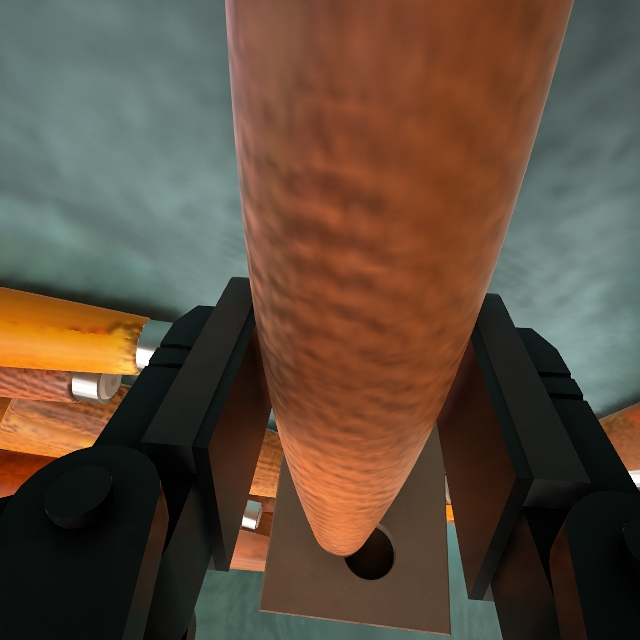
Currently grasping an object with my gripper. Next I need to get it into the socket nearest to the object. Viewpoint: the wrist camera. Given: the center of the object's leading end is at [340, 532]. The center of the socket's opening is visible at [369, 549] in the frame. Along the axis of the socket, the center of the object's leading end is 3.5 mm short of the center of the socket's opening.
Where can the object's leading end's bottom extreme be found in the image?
[340, 558]
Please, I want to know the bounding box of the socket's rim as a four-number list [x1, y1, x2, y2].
[343, 521, 396, 579]
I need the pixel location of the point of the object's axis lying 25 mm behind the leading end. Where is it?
[342, 514]
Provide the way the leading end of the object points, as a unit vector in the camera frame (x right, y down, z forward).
[0.01, 0.60, 0.80]
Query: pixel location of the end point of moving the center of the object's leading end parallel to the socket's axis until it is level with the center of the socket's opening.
[340, 533]
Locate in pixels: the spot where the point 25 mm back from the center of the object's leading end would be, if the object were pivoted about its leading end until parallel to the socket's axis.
[339, 519]
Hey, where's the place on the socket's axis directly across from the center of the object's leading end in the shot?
[369, 548]
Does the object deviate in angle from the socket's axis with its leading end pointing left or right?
Left
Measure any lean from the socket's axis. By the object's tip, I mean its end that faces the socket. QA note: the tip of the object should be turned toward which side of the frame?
Right
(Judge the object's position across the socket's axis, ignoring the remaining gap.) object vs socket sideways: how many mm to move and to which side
10.6 mm, right
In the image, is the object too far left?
Yes
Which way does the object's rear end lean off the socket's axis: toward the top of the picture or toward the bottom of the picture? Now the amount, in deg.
4 degrees up
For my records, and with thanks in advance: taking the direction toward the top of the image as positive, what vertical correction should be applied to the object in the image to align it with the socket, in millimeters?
-5.3 mm
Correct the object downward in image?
Yes
